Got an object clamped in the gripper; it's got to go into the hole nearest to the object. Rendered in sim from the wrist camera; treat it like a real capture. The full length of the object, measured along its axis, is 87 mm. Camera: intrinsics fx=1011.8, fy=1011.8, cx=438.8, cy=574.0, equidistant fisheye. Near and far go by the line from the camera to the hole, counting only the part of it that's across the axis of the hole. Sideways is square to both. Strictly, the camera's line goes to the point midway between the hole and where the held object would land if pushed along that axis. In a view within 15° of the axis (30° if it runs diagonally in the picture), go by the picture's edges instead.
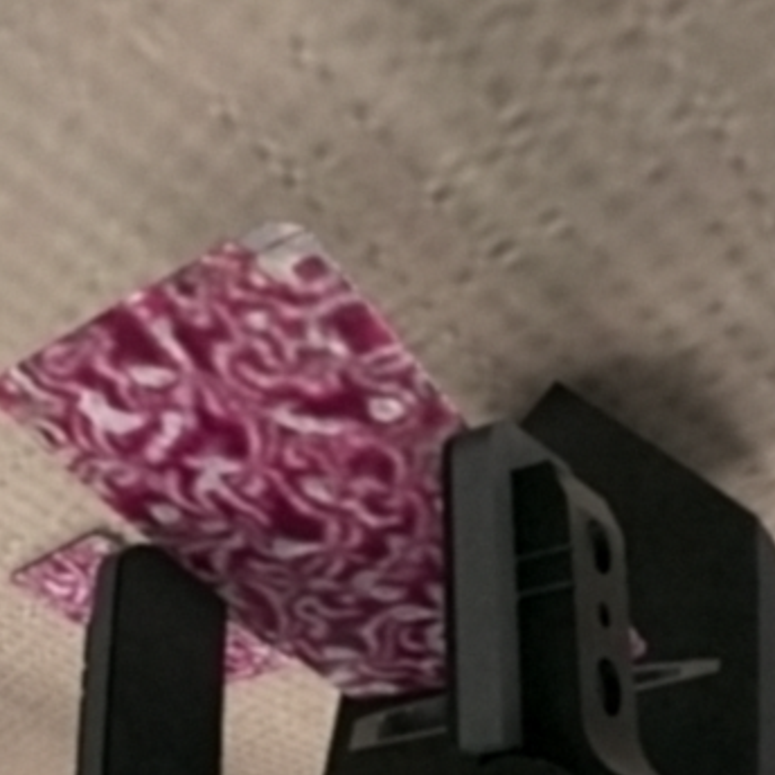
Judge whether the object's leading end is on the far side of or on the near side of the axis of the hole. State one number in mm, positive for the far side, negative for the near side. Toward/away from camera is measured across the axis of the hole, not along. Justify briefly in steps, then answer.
Leading end at (489, 678), hole at (516, 697)
Gap along the axis ≈ 11.8 mm
Pushed straight in, it lands at (527, 707)
Its miss has a component of 15.3 px to the near side
Scale that way ≈ 4.18 px/mm
Offset = 15.3 / 4.18 = 3.7 mm
=> -3.7

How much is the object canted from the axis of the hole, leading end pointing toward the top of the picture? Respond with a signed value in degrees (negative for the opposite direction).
-5

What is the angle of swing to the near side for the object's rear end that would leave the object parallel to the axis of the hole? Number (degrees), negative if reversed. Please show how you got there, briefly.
If it were straight, the object would be seen about 45° from end-on
It's seen about 44° from end-on
Its rear end leans 45 - 44 = 1° to the near side, so its leading end points to the far side
=> -1

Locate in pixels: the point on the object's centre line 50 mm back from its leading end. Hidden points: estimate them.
(301, 499)

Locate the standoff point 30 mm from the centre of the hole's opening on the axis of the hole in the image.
(411, 617)

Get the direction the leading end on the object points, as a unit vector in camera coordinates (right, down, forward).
[0.54, 0.55, 0.64]

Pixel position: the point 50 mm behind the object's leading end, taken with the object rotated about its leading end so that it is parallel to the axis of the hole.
(279, 519)

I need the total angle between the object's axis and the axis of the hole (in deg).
5°
